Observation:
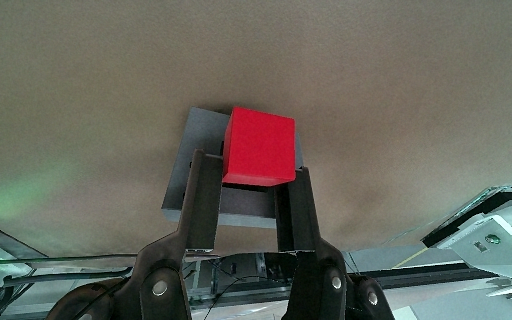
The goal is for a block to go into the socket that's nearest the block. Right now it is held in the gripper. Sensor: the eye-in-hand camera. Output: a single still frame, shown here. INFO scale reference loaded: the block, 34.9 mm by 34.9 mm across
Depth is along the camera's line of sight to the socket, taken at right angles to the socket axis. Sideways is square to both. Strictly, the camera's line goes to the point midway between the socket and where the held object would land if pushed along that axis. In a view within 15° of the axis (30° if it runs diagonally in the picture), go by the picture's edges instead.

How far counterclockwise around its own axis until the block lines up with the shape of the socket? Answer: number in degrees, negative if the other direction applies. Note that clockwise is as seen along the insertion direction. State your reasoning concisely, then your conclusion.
Across its leading end, its midline runs from (222, 156) to (271, 162)
Matched to the socket, that would run from (222, 154) to (271, 163)
So it's rolled about 2° counterclockwise
=> -2
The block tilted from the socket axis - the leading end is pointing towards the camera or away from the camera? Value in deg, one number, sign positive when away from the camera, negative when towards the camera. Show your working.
If it were straight, the block would be seen about 34° from end-on
It's seen about 20° from end-on
Its tail end leans 34 - 20 = 14° towards the camera, so its leading end points away from the camera
=> 14
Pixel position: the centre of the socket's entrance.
(244, 165)
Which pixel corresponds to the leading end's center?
(247, 159)
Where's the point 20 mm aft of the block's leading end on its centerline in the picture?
(256, 151)
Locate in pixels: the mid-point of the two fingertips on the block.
(251, 164)
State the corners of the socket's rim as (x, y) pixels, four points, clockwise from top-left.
(221, 140), (266, 149), (267, 192), (215, 186)
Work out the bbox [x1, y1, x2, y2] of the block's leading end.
[219, 131, 272, 186]
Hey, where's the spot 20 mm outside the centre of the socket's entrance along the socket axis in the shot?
(252, 151)
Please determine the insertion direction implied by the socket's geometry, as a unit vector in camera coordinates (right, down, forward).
[-0.32, 0.48, 0.81]
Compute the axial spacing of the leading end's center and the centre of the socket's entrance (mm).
10.7
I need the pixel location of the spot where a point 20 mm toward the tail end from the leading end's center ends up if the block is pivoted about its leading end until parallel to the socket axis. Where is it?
(257, 143)
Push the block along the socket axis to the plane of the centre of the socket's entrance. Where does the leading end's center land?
(243, 166)
